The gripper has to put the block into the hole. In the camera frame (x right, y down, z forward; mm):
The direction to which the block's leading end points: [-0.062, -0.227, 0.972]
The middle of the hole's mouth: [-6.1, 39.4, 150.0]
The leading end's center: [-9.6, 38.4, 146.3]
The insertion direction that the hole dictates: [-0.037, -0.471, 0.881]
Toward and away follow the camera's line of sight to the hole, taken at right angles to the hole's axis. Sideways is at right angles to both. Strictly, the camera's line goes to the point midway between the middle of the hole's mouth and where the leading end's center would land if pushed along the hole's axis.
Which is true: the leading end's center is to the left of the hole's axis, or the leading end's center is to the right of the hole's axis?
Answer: left

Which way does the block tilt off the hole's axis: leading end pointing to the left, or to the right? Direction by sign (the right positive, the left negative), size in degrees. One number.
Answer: -1

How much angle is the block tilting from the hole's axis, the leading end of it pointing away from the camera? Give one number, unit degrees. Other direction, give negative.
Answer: 15

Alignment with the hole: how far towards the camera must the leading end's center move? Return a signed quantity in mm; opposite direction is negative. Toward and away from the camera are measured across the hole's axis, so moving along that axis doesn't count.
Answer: -3
